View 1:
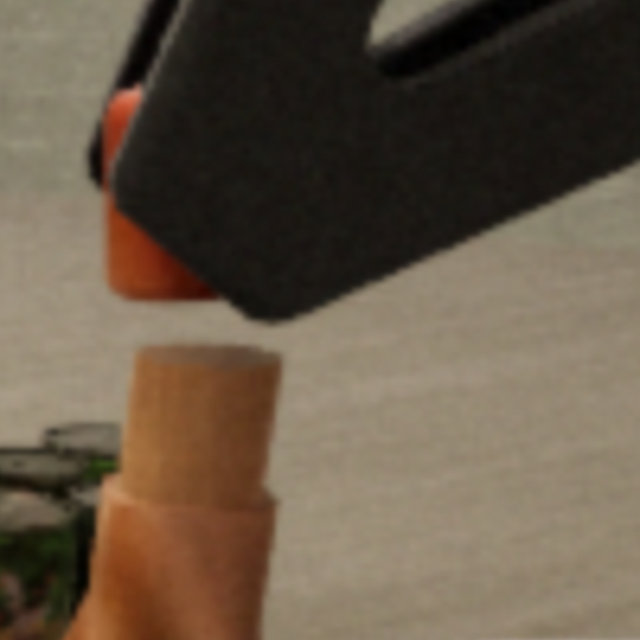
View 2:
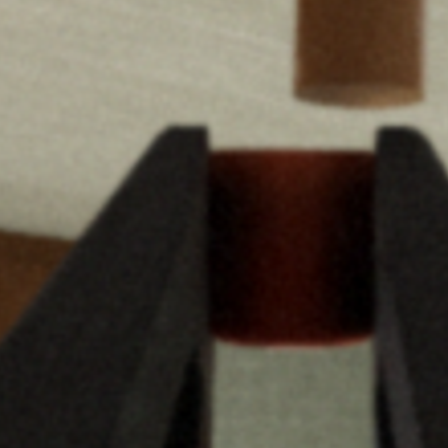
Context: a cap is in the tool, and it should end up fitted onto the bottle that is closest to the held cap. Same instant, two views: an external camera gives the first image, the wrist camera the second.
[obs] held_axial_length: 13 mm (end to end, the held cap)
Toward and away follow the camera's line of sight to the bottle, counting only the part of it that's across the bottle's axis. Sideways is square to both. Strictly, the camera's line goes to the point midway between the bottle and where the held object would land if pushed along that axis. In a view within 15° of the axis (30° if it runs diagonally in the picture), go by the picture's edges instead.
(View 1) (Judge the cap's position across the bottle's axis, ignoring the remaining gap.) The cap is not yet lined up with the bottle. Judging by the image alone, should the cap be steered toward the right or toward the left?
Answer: Toward the right
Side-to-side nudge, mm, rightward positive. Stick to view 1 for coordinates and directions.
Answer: 0.8 mm
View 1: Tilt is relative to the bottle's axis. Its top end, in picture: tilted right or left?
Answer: left
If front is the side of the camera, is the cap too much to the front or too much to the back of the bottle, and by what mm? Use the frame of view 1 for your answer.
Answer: Too much to the back, 4.5 mm.
